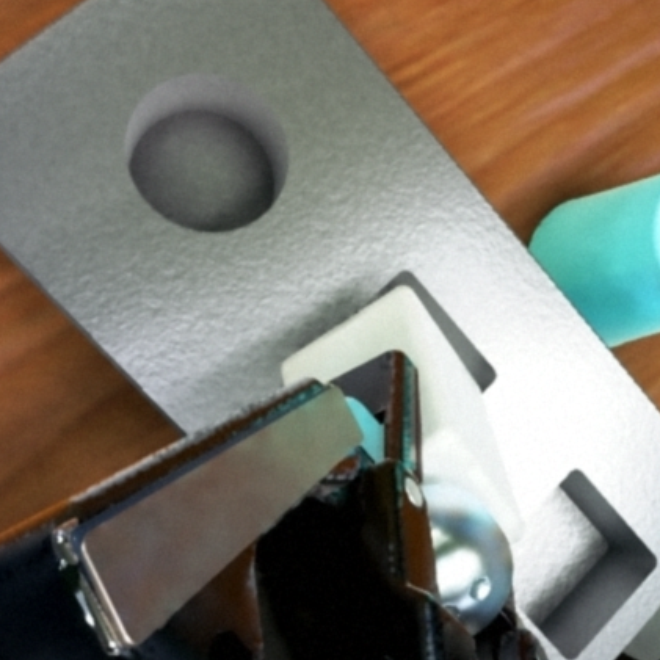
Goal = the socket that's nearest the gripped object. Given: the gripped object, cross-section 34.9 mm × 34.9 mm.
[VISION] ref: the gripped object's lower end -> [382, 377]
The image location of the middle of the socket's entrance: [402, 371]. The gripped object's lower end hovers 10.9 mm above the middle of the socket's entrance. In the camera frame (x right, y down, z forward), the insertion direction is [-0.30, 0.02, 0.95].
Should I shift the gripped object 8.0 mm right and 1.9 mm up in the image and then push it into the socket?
Not yet. Swing the gripped object's rear end 5.6 degrees right and 28.5 degrees up in the image, pivoting on its leading end. Turn it 4.4 degrees counterclockwise, as seen from its rear end. Then make that move, and slide it straight in.
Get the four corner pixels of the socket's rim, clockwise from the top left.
[296, 366], [406, 265], [500, 375], [398, 477]
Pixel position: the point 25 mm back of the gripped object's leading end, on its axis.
[397, 432]
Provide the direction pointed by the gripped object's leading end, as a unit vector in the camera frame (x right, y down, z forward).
[-0.17, -0.46, 0.87]
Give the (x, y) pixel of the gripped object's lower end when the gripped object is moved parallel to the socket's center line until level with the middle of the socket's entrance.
[371, 378]
